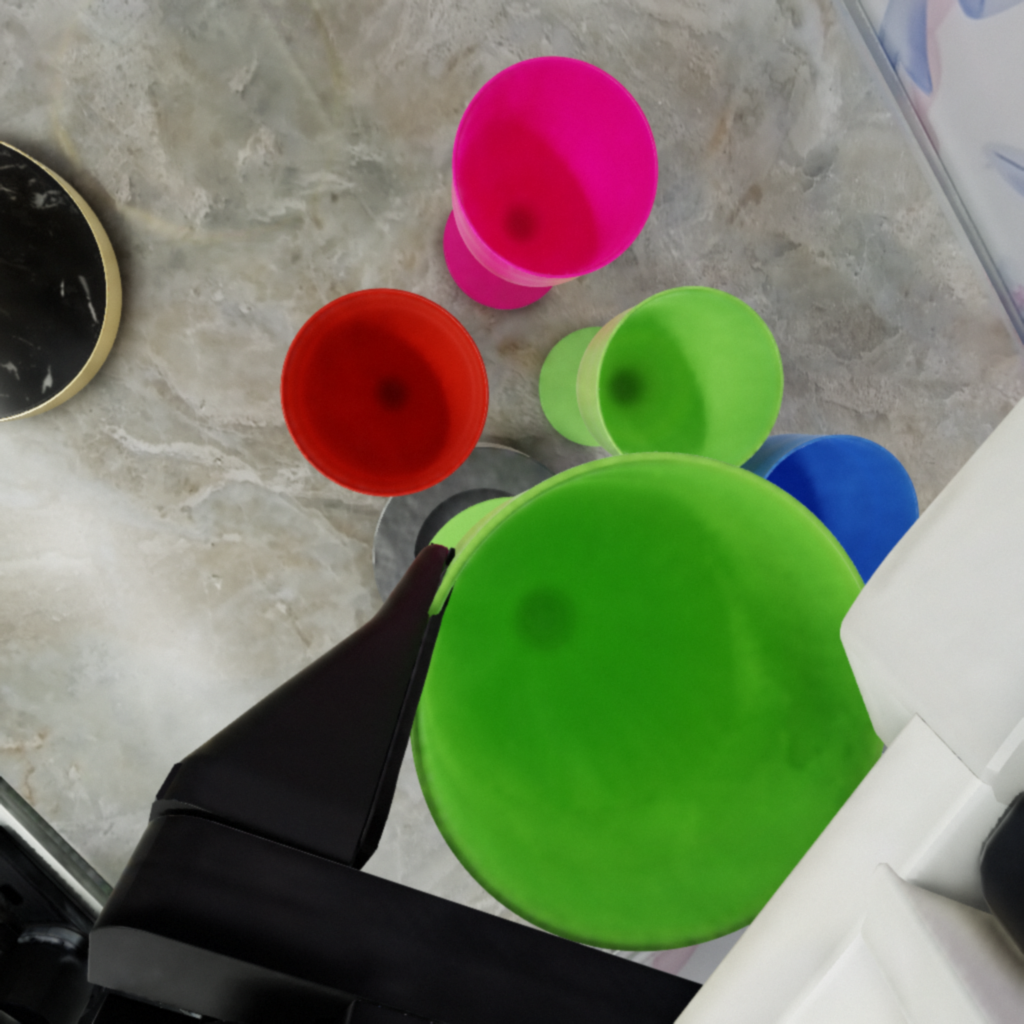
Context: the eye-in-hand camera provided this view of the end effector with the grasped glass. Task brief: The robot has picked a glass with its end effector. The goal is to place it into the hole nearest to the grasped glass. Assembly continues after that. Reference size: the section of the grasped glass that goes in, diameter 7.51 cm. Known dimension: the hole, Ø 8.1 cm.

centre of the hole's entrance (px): (483, 556)
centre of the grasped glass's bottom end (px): (513, 595)
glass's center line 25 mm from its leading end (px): (523, 602)
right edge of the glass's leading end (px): (608, 591)
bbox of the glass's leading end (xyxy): [414, 496, 608, 693]
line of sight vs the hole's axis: 14°
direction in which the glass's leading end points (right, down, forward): [-0.14, 0.00, 0.99]

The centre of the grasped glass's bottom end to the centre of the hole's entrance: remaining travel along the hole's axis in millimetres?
Hard to tell from nearly end-on: probably 149 to 195 mm. A side view would help.
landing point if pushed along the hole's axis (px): (476, 522)
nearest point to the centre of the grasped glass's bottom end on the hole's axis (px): (522, 645)

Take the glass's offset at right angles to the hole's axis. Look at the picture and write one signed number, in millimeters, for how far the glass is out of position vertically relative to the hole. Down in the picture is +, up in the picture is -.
-20.2 mm

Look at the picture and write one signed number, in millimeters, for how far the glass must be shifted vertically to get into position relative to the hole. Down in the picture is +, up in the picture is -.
+20.2 mm

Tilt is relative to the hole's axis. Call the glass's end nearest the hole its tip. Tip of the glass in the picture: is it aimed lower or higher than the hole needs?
lower
